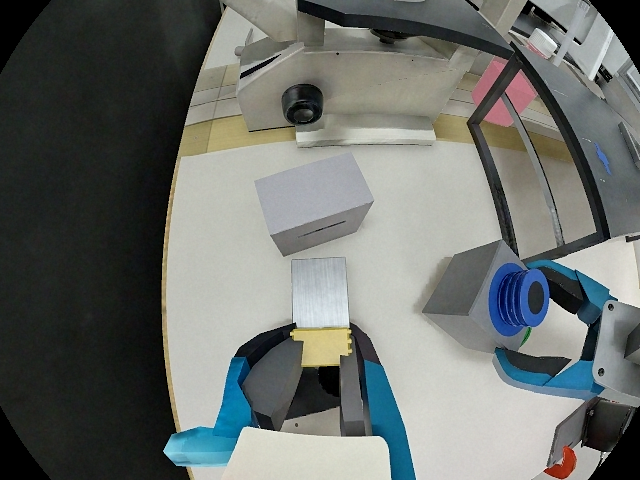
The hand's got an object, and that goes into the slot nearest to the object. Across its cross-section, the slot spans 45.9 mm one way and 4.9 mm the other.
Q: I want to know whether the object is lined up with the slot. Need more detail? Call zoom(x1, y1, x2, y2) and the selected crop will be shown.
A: zoom(220, 200, 410, 390)
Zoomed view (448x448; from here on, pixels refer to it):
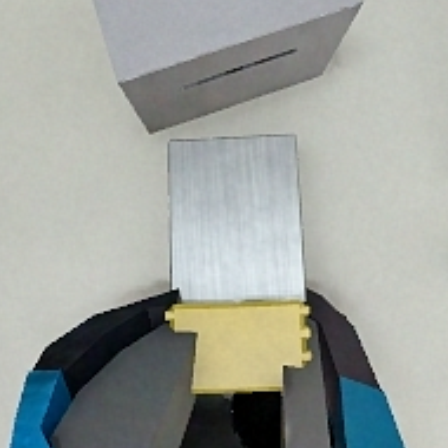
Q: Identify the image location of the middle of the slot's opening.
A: (238, 69)
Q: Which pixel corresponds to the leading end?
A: (232, 137)
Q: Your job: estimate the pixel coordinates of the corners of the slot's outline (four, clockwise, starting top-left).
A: (176, 88), (298, 47), (297, 51), (177, 91)
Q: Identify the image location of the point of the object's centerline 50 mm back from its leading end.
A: (237, 284)
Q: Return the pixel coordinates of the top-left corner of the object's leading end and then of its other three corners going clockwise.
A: (170, 139), (293, 132), (293, 135), (171, 141)
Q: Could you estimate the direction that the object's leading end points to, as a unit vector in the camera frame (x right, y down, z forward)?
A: [-0.04, -0.94, 0.35]
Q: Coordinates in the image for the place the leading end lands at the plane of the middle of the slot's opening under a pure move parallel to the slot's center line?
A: (210, 77)
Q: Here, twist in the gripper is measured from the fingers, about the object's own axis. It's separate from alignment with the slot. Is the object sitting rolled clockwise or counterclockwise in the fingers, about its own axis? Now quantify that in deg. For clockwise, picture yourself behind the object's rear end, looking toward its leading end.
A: 0.0 deg
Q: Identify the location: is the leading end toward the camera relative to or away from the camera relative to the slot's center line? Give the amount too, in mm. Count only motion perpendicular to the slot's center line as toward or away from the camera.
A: Hard to tell from this view: probably between 12 mm toward and 2 mm away. I'd look again from closer, or from another side.
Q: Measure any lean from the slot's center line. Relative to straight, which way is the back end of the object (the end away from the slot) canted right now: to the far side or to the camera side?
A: Camera side
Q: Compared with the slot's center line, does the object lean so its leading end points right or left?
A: Right
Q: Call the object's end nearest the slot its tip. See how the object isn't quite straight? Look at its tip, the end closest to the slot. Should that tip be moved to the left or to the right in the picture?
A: Left
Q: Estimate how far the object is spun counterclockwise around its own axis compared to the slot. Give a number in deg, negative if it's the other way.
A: 3.9
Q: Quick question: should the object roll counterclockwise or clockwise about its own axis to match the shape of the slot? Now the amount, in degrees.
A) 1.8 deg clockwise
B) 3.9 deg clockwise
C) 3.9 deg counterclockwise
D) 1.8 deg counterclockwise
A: B
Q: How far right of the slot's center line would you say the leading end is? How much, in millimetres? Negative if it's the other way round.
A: -10
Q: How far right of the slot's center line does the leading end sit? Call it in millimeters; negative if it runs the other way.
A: -10
